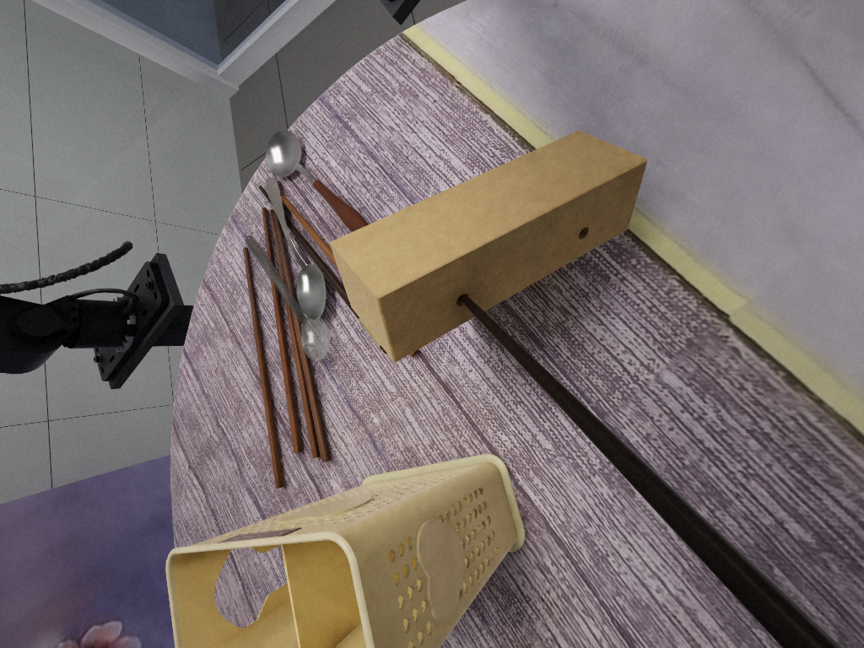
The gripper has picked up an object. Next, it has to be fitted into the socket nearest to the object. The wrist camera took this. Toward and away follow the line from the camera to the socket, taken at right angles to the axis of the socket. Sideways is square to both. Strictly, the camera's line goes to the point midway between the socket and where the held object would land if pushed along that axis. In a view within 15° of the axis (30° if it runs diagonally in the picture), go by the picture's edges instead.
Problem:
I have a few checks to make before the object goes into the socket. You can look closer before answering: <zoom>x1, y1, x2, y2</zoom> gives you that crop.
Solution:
<zoom>430, 270, 530, 370</zoom>
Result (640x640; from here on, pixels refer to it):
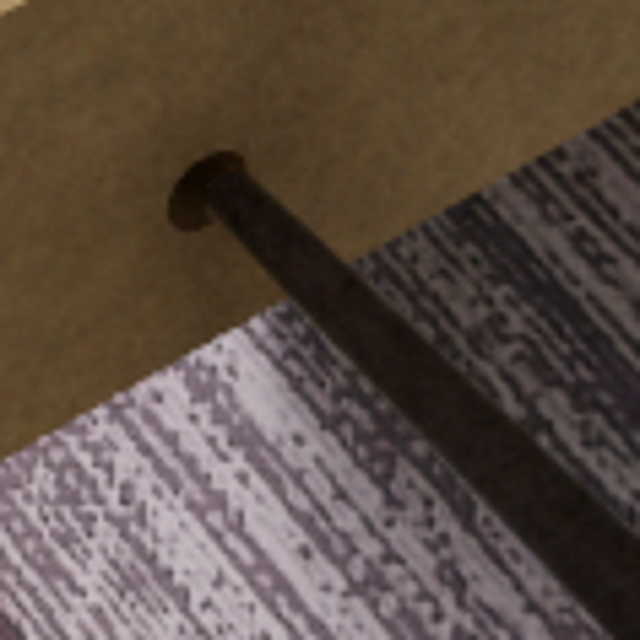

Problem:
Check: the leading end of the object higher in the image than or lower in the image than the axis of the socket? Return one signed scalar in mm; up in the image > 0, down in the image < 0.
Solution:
1.0

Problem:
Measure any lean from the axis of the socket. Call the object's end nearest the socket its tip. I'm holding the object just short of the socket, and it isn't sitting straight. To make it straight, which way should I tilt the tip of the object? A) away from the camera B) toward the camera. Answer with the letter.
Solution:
B

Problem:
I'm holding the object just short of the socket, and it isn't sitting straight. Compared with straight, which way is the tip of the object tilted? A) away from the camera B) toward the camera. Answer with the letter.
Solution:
A

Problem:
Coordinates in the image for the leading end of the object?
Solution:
(225, 189)

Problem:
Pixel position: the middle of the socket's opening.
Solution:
(207, 191)

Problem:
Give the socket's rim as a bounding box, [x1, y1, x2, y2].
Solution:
[166, 150, 247, 231]

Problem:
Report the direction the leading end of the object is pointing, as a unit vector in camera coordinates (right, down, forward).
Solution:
[-0.39, -0.50, 0.78]

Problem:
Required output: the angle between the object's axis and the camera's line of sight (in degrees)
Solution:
40°

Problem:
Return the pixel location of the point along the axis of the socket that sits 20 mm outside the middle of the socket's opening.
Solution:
(394, 365)

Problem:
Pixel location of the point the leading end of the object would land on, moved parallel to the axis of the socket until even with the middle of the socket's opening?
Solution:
(214, 178)

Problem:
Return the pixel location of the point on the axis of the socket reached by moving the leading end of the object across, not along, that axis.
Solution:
(218, 202)

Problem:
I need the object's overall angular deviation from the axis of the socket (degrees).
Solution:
14°
